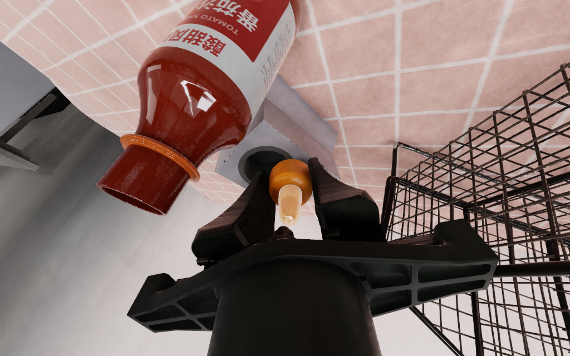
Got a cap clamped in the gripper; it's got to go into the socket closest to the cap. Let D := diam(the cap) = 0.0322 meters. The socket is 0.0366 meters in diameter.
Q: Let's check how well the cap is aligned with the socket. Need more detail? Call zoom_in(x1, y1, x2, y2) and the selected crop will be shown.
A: zoom_in(220, 150, 370, 300)
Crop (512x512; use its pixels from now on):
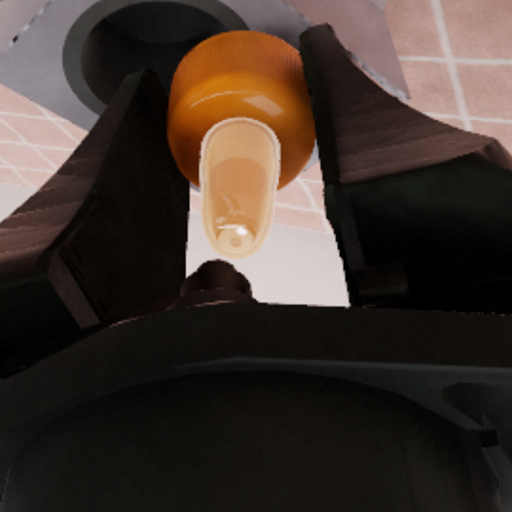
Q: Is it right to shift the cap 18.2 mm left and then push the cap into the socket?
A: Not yet. Swing the cap's back end 4° right and 14° away from the camera, pivoting on its leading end. Then make that move, and slide it straight in.
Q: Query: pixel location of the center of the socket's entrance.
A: [161, 65]
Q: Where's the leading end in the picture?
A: [243, 95]
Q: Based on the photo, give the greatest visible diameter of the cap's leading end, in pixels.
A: 145 px
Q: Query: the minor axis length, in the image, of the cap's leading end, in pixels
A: 126 px
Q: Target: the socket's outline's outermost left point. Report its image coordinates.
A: [81, 68]
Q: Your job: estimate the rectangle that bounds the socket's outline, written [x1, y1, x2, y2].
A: [80, 1, 241, 121]
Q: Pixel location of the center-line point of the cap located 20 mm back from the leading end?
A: [243, 145]
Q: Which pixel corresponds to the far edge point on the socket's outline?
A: [166, 121]
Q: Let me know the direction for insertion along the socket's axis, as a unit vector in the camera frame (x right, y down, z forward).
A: [-0.04, -0.69, 0.72]
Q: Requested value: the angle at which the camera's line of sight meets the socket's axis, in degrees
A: 42°
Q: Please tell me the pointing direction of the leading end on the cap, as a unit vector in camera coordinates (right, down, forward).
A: [0.03, -0.50, 0.87]
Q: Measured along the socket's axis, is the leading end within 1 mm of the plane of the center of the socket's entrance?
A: no
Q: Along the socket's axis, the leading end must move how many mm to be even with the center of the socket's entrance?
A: 9.1 mm
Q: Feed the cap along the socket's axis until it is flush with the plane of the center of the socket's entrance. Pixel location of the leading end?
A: [241, 67]
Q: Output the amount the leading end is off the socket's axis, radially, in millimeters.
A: 18.3 mm
